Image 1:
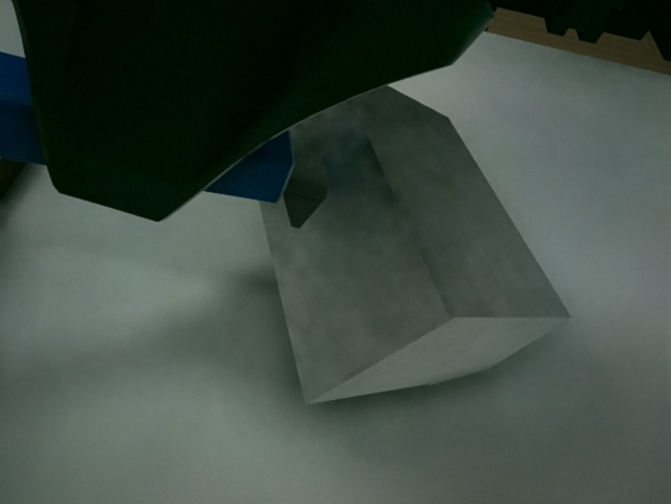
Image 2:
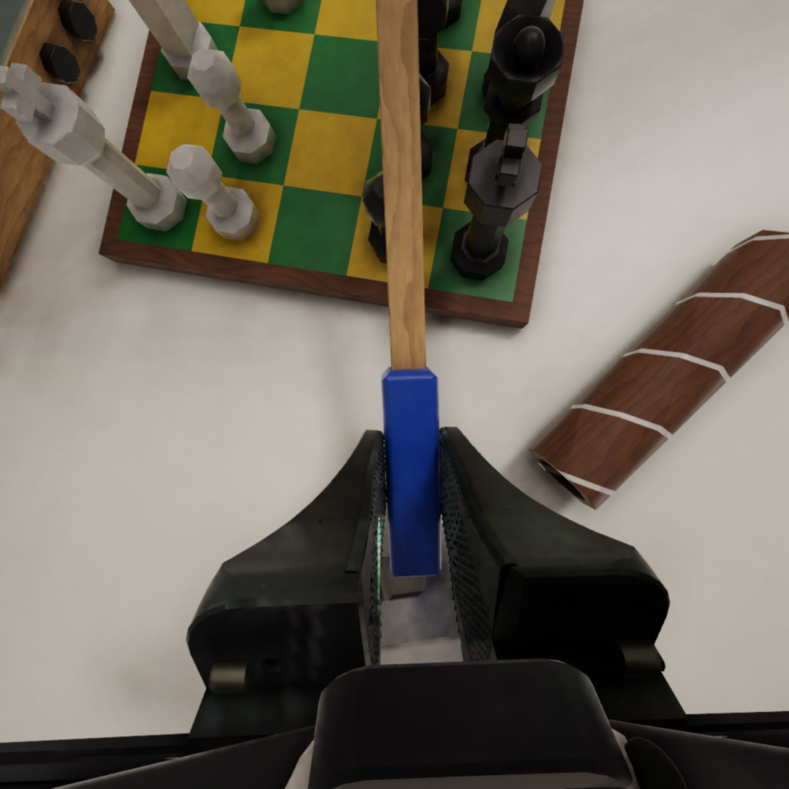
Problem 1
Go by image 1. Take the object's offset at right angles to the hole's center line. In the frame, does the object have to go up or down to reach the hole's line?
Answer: It has to go down in the frame.
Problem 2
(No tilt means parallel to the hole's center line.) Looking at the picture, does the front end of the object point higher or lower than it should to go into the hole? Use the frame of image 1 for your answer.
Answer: higher
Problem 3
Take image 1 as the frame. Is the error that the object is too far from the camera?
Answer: Yes
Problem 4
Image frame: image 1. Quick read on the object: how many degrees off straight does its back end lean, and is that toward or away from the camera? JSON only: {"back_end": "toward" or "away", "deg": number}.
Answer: {"back_end": "away", "deg": 15}
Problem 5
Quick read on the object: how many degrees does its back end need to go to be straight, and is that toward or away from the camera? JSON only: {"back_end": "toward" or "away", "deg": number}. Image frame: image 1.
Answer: {"back_end": "toward", "deg": 15}
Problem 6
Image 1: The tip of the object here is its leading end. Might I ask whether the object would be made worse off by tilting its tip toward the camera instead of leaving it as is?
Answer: Yes
